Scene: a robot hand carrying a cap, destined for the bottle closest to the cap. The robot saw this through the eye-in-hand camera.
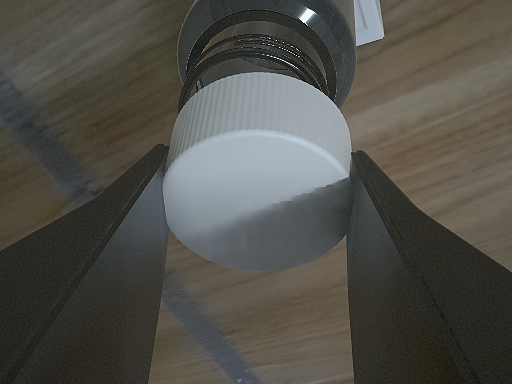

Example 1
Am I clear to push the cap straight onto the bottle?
No. Tilt the cap's tail end 5.3° to the left and 5.9° toward the viewer, pivoting on its leading end. Move the cap 3.2 mm to the left and 1.3 mm toward the viewer. Then slide it straight on.
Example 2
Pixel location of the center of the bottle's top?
(251, 121)
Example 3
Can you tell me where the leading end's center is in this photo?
(261, 148)
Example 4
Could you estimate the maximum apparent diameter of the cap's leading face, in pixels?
178 px
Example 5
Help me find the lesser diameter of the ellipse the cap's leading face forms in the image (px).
138 px
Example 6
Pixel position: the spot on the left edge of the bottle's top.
(176, 104)
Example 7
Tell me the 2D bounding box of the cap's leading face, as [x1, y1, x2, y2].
[172, 72, 350, 210]
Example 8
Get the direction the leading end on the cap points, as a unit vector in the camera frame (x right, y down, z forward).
[0.04, -0.69, 0.72]
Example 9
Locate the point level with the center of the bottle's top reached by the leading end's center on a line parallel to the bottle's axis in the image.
(264, 129)
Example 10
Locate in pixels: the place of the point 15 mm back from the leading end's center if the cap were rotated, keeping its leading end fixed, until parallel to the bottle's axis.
(252, 190)
